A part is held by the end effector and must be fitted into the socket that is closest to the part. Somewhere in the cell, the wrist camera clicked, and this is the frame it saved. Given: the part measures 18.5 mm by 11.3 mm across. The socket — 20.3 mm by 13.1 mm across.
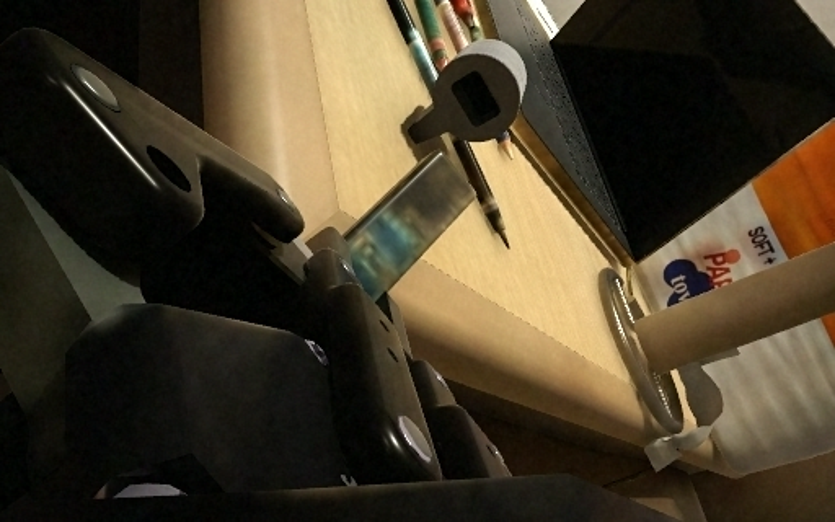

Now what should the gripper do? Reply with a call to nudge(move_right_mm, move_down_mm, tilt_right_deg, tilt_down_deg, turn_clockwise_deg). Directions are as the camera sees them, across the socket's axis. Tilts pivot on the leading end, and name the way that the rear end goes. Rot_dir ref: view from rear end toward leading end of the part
nudge(-3.2, -5.4, 26, -21, 9)
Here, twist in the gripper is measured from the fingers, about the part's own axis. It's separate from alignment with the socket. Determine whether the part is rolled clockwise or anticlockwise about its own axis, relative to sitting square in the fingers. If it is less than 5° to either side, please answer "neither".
anticlockwise
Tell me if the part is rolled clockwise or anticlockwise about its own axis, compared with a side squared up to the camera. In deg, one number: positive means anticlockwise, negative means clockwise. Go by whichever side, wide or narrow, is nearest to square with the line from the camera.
-9
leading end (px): (451, 175)
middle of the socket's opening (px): (475, 99)
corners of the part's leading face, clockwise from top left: (422, 158), (441, 145), (481, 193), (460, 204)
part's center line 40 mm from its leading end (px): (365, 262)
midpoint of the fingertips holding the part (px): (330, 291)
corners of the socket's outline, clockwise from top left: (448, 86), (476, 68), (502, 112), (474, 129)
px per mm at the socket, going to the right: 2.5
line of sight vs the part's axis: 54°
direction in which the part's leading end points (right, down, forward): [0.60, -0.64, 0.48]
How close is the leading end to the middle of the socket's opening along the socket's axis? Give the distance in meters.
Unclear when looking along the axis: roughly 0.0700 to 0.0980 m. A look from the side would settle it.
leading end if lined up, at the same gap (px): (441, 157)
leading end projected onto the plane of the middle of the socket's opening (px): (482, 113)
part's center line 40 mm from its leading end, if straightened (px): (425, 228)
